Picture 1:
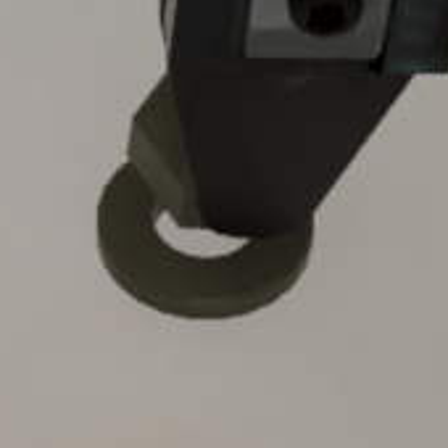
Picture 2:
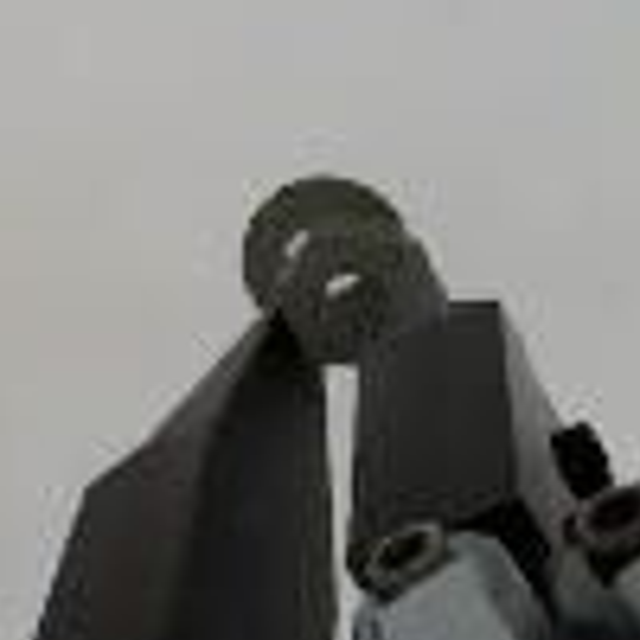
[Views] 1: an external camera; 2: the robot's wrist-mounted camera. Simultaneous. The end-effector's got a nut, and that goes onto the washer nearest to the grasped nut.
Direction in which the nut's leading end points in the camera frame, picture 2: [-0.03, -0.38, 0.92]
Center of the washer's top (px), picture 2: [326, 263]
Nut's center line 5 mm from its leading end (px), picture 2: [354, 301]
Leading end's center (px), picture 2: [356, 277]
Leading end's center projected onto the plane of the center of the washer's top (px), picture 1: [225, 190]
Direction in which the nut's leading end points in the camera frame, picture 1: [-0.12, 0.58, 0.81]
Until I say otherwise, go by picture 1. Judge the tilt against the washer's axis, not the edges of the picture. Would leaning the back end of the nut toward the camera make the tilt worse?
Yes
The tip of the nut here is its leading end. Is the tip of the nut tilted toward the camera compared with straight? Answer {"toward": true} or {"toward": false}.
{"toward": false}
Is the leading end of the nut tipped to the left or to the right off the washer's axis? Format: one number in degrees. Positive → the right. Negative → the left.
-5
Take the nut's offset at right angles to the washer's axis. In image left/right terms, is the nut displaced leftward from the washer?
No
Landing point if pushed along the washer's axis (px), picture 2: [356, 266]
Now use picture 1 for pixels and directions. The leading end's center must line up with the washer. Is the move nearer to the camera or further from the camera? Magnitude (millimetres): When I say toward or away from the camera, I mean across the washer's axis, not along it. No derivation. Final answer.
2.8 mm nearer
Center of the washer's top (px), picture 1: [205, 216]
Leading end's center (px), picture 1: [226, 166]
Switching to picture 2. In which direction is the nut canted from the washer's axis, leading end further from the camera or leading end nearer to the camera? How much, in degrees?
6° nearer
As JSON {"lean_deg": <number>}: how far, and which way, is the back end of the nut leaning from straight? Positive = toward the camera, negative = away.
{"lean_deg": -6}
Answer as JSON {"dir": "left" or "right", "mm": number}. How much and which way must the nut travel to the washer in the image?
{"dir": "left", "mm": 3.2}
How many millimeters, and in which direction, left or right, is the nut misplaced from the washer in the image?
3.2 mm, right
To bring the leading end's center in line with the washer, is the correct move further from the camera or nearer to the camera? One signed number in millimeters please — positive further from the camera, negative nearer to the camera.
-0.1
